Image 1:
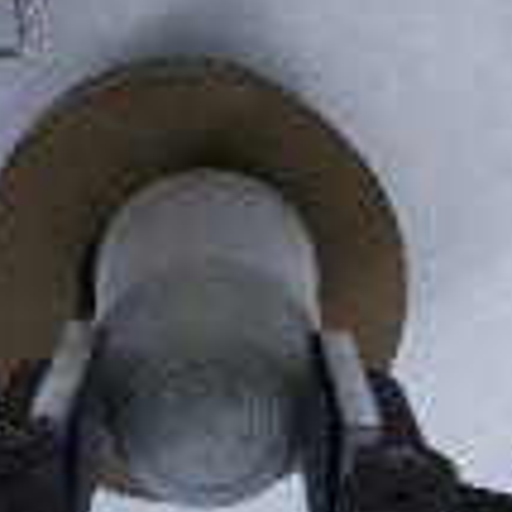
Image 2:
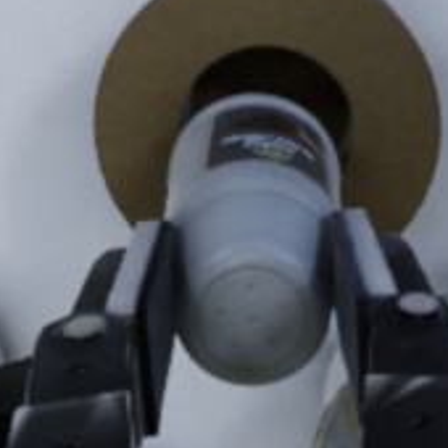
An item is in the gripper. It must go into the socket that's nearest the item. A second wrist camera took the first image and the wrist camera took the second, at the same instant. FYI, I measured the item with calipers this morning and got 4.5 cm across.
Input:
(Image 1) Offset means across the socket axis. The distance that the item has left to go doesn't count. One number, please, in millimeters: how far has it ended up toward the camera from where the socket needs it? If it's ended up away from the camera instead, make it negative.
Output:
+8 mm

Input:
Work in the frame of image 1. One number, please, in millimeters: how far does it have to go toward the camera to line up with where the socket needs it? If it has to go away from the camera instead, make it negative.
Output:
-8 mm

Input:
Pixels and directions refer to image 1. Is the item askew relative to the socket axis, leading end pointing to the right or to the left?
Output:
right

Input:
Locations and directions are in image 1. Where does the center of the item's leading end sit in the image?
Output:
(206, 275)

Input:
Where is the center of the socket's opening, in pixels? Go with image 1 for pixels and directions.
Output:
(187, 299)

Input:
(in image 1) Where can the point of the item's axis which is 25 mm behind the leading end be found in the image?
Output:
(206, 317)

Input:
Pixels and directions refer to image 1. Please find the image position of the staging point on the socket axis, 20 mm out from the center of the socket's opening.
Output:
(191, 331)

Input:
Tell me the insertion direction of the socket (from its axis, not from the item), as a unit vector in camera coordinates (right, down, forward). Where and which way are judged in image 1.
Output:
[-0.06, -0.20, 0.98]

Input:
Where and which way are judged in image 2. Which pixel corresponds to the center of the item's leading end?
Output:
(254, 174)

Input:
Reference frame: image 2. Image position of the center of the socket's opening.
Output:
(265, 131)

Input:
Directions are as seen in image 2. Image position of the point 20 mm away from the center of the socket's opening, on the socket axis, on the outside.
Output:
(262, 156)

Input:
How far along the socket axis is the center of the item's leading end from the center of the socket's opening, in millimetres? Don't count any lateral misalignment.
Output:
10 mm

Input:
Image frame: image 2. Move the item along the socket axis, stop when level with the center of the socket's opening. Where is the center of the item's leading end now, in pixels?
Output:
(256, 161)

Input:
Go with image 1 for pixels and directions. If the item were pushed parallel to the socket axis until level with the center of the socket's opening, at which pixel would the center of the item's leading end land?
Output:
(203, 261)
